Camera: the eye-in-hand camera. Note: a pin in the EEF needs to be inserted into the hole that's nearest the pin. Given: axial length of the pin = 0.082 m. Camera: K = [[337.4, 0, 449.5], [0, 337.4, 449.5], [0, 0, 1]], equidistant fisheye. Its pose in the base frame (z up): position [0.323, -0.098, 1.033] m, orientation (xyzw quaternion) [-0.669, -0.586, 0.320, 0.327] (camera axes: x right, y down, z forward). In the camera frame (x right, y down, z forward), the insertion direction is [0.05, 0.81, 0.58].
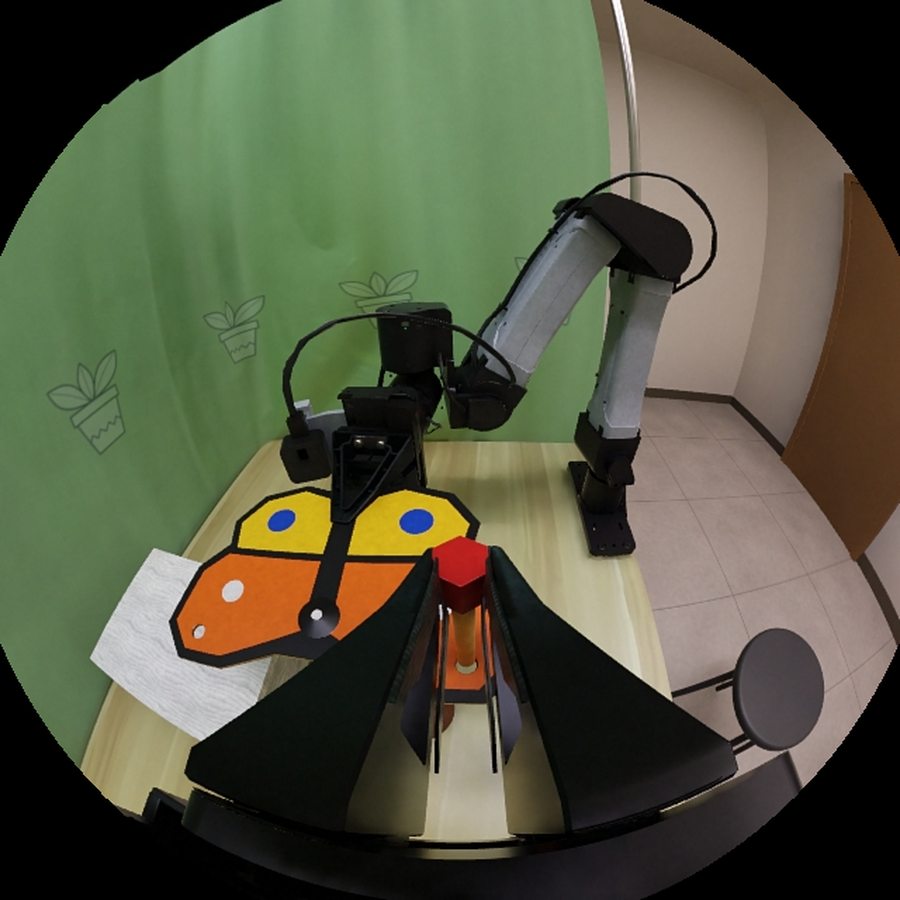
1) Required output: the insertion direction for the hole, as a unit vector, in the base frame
[0.00, 0.00, -1.00]
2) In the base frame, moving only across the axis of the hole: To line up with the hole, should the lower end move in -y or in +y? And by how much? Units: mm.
0.3 mm -y
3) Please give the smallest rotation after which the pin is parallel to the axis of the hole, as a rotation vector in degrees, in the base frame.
[-1, 0, 0]
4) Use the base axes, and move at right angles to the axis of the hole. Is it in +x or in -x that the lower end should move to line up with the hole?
+x
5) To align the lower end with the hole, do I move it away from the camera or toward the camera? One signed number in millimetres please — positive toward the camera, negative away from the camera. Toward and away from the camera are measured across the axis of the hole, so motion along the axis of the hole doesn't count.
+1.7
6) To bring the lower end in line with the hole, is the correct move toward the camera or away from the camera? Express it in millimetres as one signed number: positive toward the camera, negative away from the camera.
+1.7
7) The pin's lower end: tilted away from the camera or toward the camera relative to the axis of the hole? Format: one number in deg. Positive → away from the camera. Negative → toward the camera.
-0.2
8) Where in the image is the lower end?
x=466, y=660
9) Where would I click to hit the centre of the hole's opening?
x=466, y=664
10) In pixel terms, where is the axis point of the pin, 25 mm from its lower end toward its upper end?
x=465, y=640
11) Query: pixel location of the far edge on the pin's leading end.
x=466, y=652
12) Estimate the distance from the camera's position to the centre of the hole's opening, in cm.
16.4 cm
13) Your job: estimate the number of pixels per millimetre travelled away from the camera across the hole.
2.0
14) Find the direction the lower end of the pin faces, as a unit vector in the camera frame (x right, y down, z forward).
[0.06, 0.81, 0.58]
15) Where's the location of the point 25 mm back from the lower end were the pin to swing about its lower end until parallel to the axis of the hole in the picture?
x=466, y=640
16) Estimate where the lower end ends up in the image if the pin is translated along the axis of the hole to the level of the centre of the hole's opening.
x=466, y=661
